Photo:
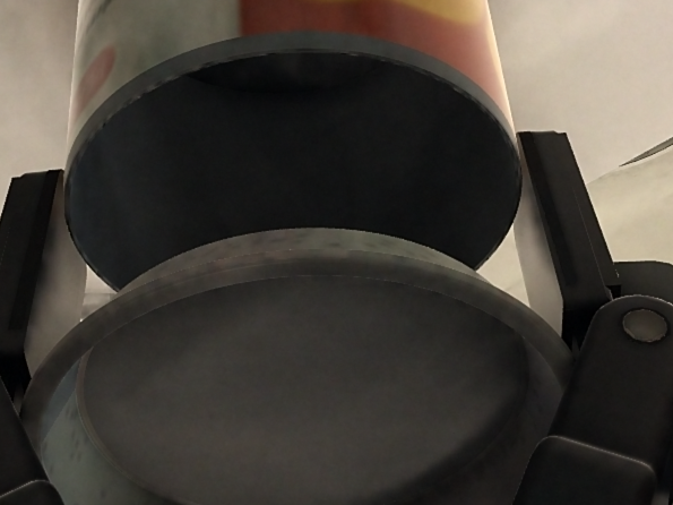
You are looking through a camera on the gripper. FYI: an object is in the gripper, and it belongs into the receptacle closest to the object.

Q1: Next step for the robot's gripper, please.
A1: Swing the object's rear end 7 degrees farther from the camera, pivoting on its leading end. Shift the object 1 mm closer to the camera. Then push it straight in.
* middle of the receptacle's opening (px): (295, 212)
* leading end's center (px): (304, 388)
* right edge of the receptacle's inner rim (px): (516, 197)
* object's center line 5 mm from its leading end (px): (306, 423)
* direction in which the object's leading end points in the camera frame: [-0.05, -0.62, 0.78]
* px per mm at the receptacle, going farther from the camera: 4.6
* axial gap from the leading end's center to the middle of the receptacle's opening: 26 mm
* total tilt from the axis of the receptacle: 7 degrees
